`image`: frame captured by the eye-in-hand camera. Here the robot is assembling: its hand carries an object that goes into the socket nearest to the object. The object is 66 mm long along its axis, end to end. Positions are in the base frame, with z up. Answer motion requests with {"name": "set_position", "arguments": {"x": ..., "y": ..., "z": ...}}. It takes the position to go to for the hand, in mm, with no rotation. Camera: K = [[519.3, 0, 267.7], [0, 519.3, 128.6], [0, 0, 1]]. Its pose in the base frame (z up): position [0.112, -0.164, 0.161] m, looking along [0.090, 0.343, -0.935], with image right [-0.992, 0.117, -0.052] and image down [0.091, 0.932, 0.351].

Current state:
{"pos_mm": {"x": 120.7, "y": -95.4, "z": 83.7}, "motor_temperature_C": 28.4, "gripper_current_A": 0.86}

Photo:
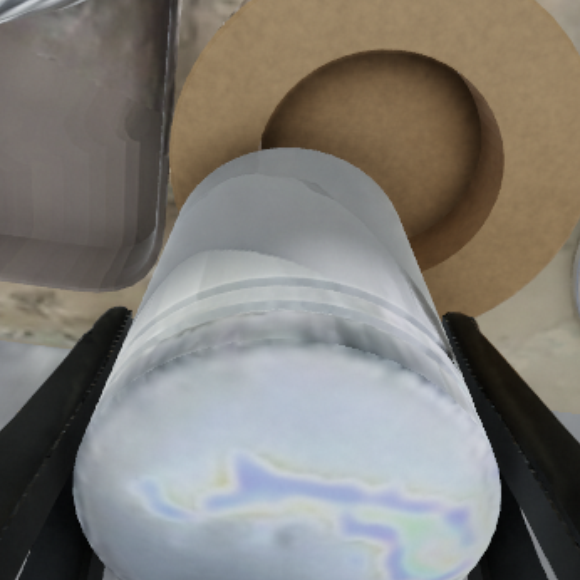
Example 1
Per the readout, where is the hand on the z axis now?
83.7 mm

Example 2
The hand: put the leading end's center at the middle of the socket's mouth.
{"name": "set_position", "arguments": {"x": 97.1, "y": -113.9, "z": 79.5}}

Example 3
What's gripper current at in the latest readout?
0.86 A

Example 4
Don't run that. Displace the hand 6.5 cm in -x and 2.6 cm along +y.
{"name": "set_position", "arguments": {"x": 55.7, "y": -69.4, "z": 83.7}}
